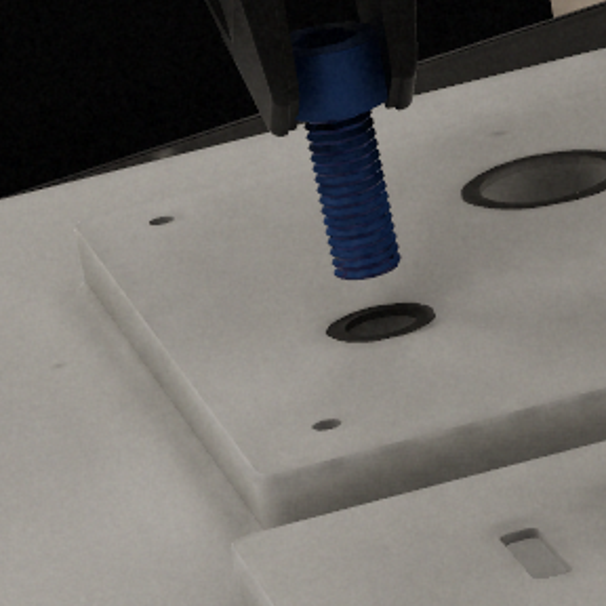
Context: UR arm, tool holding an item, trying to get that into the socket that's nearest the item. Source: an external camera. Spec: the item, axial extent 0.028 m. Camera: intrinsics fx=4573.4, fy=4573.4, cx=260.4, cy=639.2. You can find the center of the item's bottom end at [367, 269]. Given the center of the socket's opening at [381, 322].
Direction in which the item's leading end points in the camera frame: [0.17, 0.90, 0.40]
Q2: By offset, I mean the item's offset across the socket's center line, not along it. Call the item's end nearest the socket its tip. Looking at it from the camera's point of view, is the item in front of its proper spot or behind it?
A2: behind
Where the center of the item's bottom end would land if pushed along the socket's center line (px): [377, 318]
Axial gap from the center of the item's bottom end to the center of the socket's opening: 6.2 mm
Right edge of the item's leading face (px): [402, 263]
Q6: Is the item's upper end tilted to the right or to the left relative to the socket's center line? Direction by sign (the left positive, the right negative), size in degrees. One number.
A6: -1.0
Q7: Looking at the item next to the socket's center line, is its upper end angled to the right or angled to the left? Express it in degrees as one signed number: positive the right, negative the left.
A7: 1.0
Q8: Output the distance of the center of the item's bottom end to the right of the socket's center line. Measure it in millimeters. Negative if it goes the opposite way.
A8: -0.4
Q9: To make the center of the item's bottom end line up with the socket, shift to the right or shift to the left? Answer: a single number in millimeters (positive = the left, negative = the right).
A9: -0.4
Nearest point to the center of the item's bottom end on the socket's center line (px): [371, 272]
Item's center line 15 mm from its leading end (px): [347, 148]
